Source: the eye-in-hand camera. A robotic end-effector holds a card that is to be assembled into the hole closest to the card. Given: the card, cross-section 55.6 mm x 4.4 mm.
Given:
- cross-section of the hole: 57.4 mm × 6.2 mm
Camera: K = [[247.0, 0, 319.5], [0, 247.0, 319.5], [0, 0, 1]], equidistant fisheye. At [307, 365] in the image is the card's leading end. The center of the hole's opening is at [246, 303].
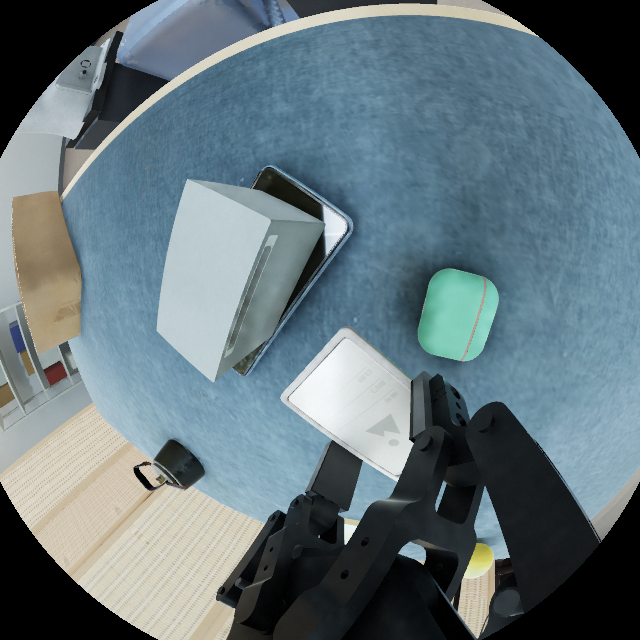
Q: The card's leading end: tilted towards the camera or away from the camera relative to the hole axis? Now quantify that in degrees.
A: Towards, 5.9°
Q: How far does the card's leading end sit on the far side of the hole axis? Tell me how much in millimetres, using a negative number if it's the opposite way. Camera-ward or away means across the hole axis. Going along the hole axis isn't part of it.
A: 10.0
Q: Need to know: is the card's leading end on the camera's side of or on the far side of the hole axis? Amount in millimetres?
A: Far side, 10.0 mm
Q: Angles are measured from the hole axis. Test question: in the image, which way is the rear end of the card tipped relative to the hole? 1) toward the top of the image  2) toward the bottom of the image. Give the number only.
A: 2
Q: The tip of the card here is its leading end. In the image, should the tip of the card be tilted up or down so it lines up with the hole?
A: down
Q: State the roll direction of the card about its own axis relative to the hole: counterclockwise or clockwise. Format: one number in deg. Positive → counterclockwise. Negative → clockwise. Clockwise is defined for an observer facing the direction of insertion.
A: -0.6
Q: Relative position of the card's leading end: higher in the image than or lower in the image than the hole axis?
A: Lower
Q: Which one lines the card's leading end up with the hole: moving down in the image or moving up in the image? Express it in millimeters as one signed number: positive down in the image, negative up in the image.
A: -7.0
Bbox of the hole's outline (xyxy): [226, 245, 273, 351]
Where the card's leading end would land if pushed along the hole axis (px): [243, 320]
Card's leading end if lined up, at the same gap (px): [315, 351]
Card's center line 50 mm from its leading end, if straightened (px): [396, 422]
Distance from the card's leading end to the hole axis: 12.2 mm
